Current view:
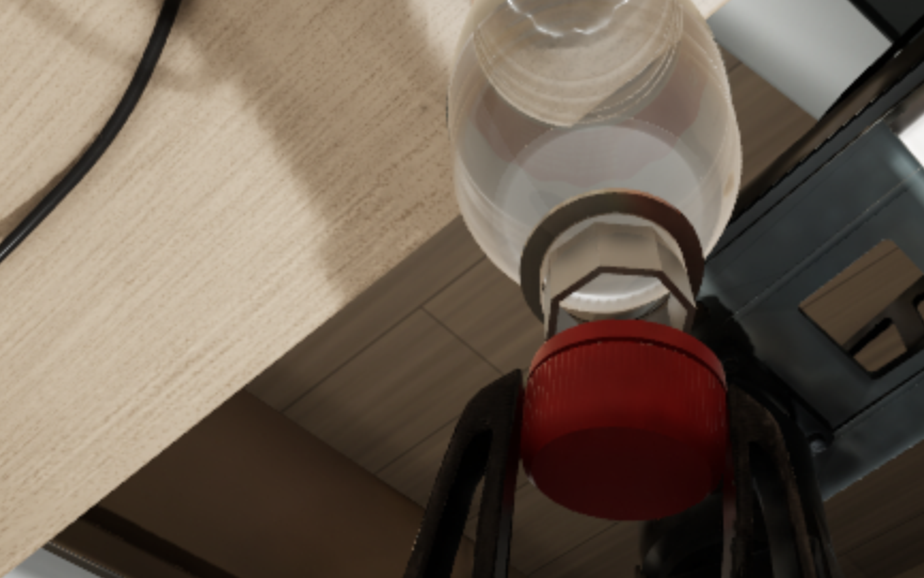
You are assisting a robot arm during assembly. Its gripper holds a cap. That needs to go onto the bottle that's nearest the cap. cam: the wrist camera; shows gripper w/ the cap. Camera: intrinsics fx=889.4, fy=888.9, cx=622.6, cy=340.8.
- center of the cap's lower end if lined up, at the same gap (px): (626, 373)
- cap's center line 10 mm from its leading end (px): (623, 436)
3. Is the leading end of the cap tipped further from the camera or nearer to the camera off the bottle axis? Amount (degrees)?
12° nearer
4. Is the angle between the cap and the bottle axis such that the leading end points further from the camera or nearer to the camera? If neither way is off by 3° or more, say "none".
nearer
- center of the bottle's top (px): (620, 327)
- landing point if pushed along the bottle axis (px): (620, 336)
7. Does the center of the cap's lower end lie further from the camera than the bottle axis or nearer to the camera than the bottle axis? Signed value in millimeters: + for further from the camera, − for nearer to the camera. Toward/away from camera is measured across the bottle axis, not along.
1.9
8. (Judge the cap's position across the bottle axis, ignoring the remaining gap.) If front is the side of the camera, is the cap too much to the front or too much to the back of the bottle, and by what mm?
Too much to the back, 1.9 mm.
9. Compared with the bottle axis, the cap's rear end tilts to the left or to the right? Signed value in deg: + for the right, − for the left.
-9
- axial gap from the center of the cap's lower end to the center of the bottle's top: 11.8 mm
